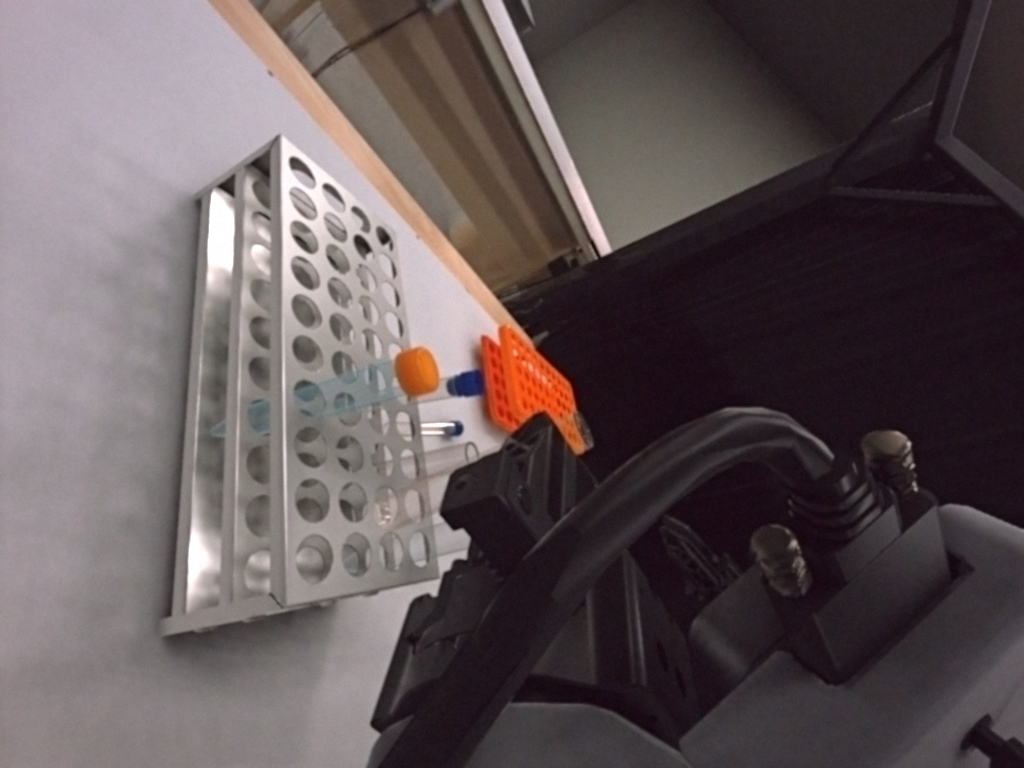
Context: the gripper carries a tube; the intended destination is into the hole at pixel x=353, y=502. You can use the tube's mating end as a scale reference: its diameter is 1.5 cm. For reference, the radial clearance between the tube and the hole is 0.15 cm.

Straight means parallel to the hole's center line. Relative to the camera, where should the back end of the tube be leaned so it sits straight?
Toward the camera
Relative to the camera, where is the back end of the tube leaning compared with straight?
Away from the camera
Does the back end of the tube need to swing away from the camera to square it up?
No
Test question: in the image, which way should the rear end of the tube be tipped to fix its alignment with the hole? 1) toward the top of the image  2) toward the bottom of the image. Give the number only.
2
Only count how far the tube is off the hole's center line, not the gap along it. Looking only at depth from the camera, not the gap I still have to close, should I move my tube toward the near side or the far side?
Toward the far side.
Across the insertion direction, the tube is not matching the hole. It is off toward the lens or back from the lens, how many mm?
Toward the lens, 6.1 mm.
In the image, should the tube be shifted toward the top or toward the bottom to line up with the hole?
Toward the top
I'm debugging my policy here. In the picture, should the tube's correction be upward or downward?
Upward
